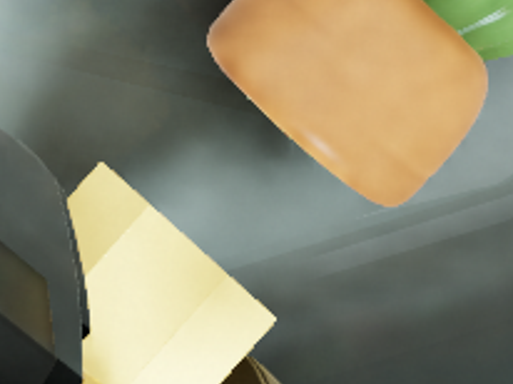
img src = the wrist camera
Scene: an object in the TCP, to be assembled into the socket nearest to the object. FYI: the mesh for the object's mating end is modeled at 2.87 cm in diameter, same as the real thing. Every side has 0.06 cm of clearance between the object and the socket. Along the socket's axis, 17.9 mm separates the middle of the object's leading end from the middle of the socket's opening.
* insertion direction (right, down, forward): [0.64, -0.73, -0.24]
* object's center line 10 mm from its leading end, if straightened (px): (138, 294)
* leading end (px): (188, 238)

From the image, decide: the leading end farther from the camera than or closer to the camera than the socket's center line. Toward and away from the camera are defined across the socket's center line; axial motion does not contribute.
closer
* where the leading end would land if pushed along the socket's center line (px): (284, 134)
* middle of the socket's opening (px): (295, 125)
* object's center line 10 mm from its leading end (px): (136, 297)

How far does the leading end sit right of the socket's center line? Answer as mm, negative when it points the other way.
-0.4

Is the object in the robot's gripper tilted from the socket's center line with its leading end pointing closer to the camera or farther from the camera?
farther

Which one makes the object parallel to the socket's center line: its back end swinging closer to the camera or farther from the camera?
farther
